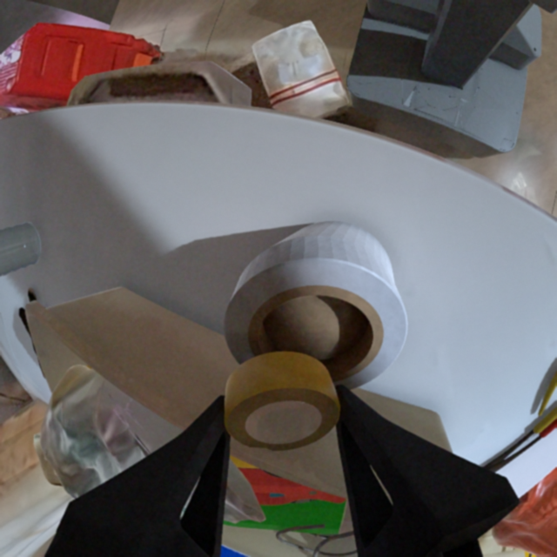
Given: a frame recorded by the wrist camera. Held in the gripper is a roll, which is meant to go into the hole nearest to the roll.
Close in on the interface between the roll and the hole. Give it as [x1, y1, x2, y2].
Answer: [150, 190, 440, 480]
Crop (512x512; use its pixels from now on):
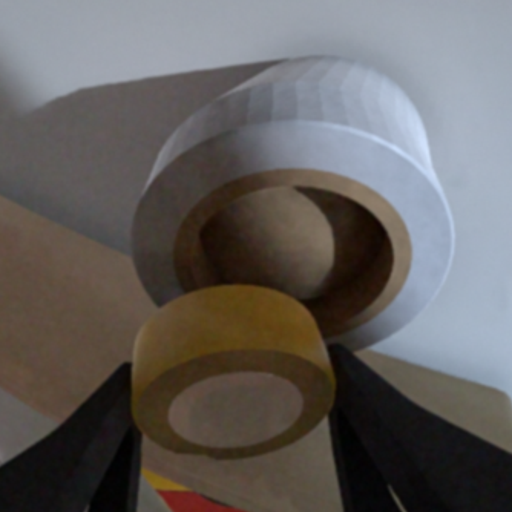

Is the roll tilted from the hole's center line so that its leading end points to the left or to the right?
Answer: left

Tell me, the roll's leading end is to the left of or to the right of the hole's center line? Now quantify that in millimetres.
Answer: 13.2 mm left

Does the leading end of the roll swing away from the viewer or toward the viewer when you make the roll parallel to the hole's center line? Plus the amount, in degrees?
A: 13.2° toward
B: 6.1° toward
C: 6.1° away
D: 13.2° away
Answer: B

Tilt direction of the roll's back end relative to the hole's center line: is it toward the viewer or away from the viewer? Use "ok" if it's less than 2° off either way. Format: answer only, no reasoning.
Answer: toward

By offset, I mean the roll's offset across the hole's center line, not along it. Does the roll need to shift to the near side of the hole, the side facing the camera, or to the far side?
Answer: near

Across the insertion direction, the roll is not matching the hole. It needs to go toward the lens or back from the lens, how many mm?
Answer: Toward the lens, 20.2 mm.

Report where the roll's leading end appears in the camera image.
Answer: (227, 350)

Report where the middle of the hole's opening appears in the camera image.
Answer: (292, 269)

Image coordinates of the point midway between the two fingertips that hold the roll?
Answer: (232, 374)

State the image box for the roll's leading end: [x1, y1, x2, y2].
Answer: [134, 280, 317, 403]

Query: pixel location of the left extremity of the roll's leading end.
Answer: (134, 354)

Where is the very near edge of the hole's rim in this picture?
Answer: (302, 186)

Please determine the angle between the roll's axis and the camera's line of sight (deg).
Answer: 48.4

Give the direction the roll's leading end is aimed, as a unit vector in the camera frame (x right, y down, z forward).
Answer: [-0.10, -0.43, 0.90]

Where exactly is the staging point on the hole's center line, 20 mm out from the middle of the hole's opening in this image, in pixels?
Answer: (291, 343)

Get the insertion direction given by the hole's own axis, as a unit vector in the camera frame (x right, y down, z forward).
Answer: [0.10, -0.52, 0.85]

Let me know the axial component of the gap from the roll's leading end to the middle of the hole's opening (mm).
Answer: 8.1

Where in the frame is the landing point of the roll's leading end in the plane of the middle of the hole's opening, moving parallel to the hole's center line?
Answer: (230, 324)
